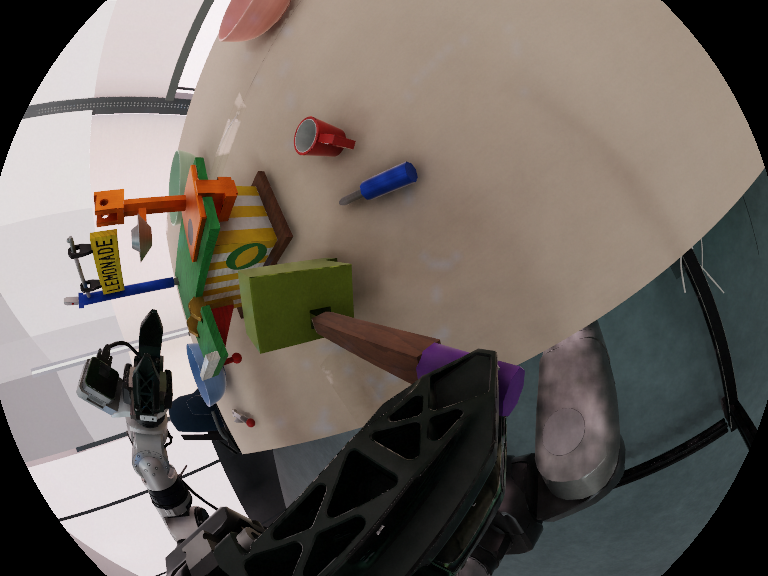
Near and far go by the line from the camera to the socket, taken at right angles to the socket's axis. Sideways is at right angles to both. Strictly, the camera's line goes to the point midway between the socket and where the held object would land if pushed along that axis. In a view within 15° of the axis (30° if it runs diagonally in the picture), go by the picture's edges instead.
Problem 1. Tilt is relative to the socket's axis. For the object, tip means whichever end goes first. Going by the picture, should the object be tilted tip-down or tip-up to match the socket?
tip-up
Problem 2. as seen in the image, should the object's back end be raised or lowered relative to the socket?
it should be lowered.
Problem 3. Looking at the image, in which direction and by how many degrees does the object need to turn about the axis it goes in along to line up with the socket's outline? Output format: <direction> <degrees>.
clockwise 12
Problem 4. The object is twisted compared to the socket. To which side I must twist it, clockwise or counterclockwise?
Clockwise
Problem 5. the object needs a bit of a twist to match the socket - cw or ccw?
cw
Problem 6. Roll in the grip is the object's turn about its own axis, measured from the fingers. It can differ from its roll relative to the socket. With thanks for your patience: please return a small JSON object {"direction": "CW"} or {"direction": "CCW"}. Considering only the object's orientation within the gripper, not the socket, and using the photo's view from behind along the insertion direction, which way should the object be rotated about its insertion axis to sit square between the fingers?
{"direction": "CCW"}
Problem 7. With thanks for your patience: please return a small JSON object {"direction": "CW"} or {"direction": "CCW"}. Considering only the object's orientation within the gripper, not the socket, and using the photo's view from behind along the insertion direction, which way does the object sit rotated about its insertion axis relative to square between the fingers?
{"direction": "CW"}
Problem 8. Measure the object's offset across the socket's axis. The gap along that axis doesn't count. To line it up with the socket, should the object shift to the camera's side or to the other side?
the other side
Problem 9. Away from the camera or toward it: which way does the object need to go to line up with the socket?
away
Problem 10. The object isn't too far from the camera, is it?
No, it isn't.
